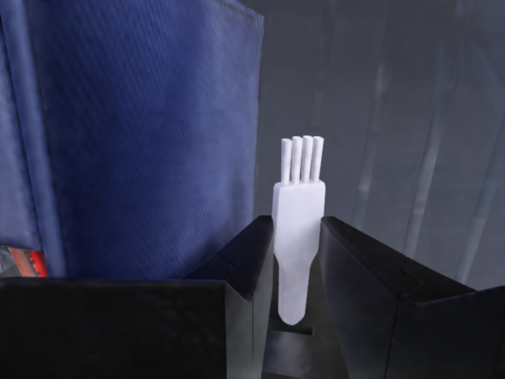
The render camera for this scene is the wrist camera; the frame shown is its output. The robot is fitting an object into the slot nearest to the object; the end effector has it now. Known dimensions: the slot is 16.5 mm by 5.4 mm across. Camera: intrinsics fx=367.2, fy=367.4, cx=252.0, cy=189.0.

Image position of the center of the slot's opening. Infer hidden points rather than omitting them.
(288, 326)
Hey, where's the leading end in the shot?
(290, 321)
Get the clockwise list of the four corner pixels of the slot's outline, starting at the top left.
(265, 317), (313, 324), (313, 335), (263, 328)
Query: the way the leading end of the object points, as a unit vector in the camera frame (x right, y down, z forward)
[-0.01, 0.93, 0.38]
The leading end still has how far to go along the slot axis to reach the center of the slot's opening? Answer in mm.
2.2 mm
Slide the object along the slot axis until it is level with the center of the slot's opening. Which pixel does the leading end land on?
(290, 326)
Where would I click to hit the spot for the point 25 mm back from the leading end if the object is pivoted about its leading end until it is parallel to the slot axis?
(296, 255)
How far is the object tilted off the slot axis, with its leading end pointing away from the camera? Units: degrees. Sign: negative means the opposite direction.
2
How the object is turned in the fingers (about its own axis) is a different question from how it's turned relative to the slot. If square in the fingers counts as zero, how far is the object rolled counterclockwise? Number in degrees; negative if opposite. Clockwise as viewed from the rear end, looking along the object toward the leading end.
19
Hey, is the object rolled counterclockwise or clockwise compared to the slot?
Counterclockwise
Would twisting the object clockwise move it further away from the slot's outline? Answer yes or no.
No
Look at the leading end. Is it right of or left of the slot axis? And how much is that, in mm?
Right, 0.5 mm
